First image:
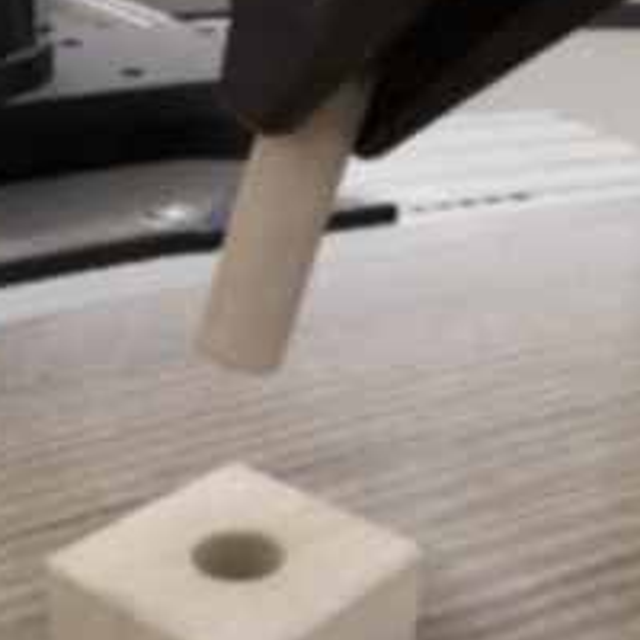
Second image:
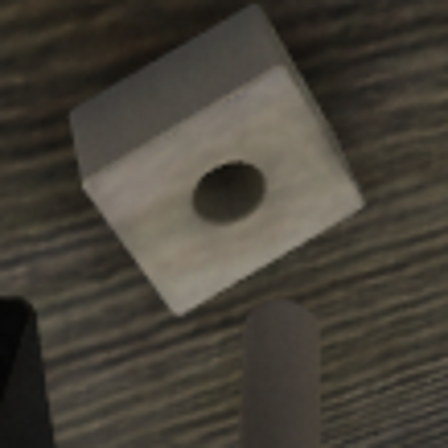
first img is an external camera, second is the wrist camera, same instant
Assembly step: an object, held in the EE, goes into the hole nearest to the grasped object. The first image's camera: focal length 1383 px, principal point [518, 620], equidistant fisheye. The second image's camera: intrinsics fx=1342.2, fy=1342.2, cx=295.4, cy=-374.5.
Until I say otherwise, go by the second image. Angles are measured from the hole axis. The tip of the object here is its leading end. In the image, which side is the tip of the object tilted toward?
Right

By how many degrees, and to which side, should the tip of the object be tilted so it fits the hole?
16.2° to the left

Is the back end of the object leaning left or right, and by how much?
Left, 16.2°

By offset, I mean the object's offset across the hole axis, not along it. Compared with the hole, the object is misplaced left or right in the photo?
Right
